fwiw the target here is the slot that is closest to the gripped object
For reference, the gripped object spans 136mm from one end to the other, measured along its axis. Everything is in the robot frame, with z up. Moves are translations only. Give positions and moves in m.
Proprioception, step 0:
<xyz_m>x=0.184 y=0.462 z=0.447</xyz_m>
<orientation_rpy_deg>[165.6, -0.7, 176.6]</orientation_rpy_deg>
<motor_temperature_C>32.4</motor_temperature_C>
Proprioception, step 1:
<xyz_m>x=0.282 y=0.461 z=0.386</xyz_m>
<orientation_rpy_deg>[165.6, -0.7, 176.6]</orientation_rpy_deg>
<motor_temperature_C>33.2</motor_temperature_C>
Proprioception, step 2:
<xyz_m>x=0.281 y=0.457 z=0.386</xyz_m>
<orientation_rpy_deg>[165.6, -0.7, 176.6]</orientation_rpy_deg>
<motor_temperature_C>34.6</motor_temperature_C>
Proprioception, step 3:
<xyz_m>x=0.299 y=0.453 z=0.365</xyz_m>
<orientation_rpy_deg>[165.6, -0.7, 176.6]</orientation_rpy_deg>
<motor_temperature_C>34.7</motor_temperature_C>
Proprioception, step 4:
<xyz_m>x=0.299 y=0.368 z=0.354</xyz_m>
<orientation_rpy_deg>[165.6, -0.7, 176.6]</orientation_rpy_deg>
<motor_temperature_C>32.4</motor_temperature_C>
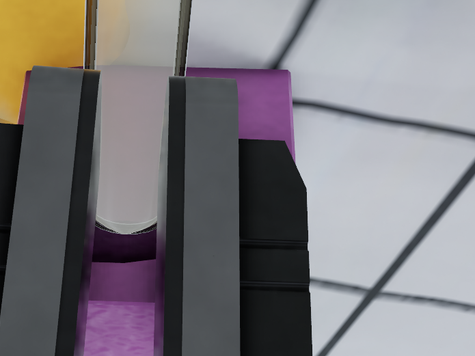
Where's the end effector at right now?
x=0.299 y=0.368 z=0.354
